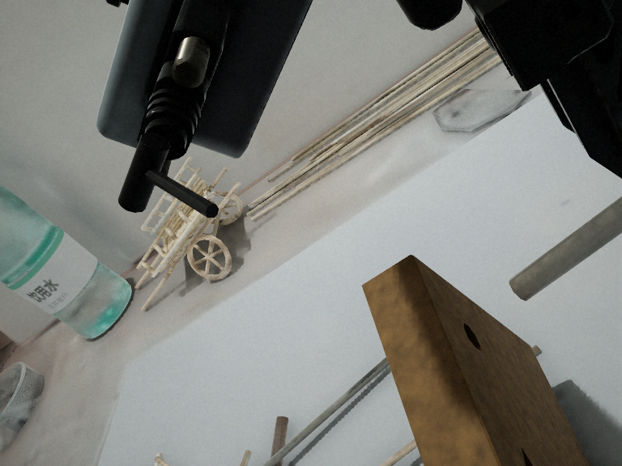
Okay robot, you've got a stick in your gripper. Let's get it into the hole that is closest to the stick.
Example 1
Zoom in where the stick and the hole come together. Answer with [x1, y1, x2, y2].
[382, 170, 622, 410]
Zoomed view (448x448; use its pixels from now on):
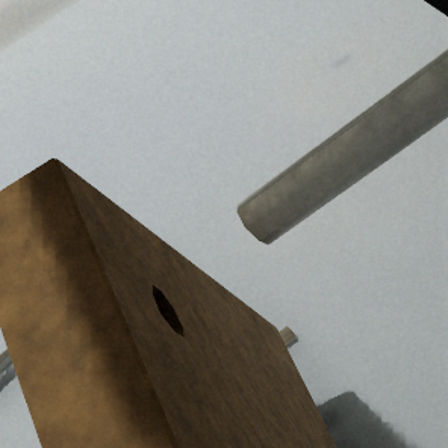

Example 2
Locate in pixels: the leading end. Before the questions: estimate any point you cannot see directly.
(252, 224)

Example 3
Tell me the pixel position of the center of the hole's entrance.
(167, 311)

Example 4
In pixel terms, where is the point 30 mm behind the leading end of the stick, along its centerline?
(430, 94)

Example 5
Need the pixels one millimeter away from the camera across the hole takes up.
1.6

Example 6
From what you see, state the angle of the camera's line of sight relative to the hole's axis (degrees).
76.0°

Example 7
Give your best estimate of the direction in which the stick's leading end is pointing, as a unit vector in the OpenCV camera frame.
[-0.64, 0.61, 0.46]

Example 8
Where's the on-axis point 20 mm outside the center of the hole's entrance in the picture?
(288, 244)

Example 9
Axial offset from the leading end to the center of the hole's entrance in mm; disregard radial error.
17.5 mm

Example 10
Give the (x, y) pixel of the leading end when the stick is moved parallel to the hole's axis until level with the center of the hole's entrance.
(148, 283)

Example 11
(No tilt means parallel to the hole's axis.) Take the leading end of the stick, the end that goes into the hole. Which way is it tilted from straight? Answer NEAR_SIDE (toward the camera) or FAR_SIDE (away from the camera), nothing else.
FAR_SIDE

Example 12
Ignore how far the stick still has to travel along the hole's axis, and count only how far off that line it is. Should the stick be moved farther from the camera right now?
Yes

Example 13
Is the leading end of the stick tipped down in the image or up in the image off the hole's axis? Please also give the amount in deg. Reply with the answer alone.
down, 6.2°

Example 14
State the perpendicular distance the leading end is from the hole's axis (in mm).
5.0 mm
